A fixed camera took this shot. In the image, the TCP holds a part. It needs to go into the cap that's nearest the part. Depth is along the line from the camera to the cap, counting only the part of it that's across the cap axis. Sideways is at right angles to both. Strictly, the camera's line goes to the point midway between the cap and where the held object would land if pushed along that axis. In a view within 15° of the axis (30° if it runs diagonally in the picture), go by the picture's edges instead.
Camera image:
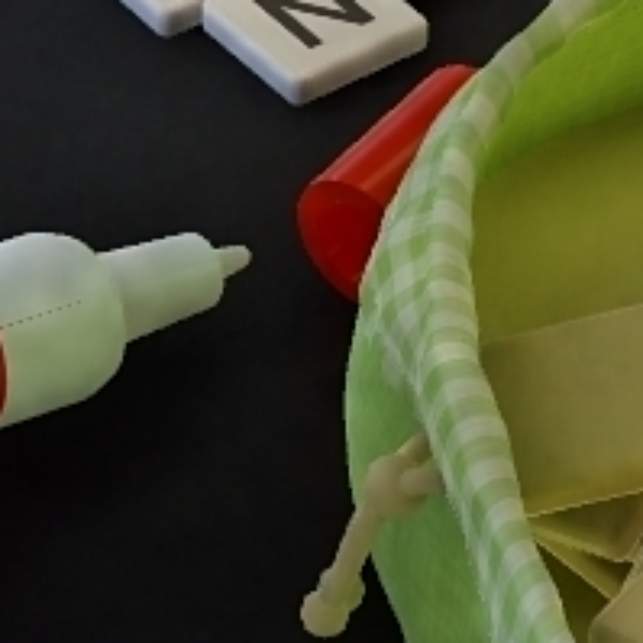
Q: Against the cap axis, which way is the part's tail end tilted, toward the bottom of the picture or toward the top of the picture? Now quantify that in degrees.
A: Up, 16°
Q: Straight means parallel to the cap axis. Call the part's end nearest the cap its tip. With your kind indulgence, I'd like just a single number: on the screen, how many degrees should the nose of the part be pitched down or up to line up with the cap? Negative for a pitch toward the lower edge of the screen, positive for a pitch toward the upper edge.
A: +16°
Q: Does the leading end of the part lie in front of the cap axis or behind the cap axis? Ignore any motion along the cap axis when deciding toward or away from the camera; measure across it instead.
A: Behind
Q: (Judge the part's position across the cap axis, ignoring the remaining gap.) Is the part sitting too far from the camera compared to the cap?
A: Yes
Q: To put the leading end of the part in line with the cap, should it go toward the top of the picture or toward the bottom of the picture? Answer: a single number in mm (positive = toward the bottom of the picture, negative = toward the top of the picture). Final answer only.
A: 6
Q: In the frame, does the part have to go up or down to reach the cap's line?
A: It has to go down in the frame.
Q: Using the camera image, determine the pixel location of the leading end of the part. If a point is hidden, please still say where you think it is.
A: [245, 254]
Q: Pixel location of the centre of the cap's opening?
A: [356, 246]
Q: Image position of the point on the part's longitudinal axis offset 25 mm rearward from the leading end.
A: [56, 316]
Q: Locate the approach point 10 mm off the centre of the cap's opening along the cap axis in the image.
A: [295, 295]
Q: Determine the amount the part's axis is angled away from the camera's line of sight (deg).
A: 54°
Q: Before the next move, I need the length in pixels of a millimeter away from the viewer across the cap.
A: 5.7
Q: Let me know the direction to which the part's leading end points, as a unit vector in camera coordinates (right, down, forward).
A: [0.82, -0.24, 0.52]
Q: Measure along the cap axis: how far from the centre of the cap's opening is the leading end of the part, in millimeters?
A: 7 mm
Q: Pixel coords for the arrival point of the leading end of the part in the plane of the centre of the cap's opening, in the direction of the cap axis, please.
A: [288, 221]
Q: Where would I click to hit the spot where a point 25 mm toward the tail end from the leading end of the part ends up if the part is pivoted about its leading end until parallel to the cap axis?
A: [87, 379]
